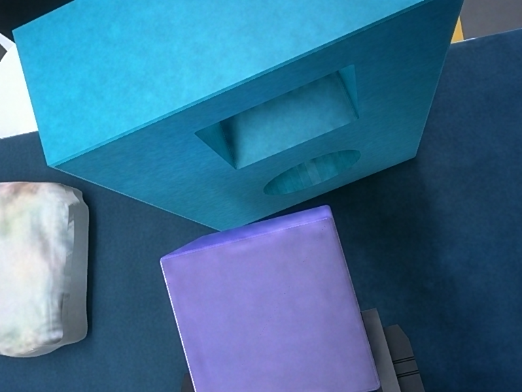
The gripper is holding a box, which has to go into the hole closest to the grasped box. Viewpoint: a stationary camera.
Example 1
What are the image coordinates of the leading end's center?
[254, 226]

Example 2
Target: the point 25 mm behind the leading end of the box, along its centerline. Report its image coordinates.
[274, 300]

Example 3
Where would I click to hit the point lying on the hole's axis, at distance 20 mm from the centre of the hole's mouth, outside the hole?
[306, 177]

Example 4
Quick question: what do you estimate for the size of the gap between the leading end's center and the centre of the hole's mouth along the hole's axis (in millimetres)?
29.9 mm

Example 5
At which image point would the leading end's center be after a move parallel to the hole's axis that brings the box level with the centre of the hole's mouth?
[224, 145]

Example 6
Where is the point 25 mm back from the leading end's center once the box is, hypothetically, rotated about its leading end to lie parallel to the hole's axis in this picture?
[280, 300]

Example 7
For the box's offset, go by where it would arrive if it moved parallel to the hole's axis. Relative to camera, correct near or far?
Far

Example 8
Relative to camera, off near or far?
Near

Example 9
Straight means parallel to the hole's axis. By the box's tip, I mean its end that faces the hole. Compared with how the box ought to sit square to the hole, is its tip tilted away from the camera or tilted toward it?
Toward it

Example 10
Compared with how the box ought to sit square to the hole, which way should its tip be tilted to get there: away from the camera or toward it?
Away from the camera

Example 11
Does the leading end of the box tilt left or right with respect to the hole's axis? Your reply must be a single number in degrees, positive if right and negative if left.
5

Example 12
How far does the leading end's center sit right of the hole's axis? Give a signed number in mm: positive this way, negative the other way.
-22.0

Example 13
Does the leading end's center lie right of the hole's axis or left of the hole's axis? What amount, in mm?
left, 22.0 mm

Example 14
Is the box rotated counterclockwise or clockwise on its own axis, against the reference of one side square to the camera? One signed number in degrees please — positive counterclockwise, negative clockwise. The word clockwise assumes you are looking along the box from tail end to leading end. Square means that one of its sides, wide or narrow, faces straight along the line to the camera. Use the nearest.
9

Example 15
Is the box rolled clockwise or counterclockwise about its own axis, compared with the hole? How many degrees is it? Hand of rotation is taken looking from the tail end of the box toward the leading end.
clockwise, 1 deg
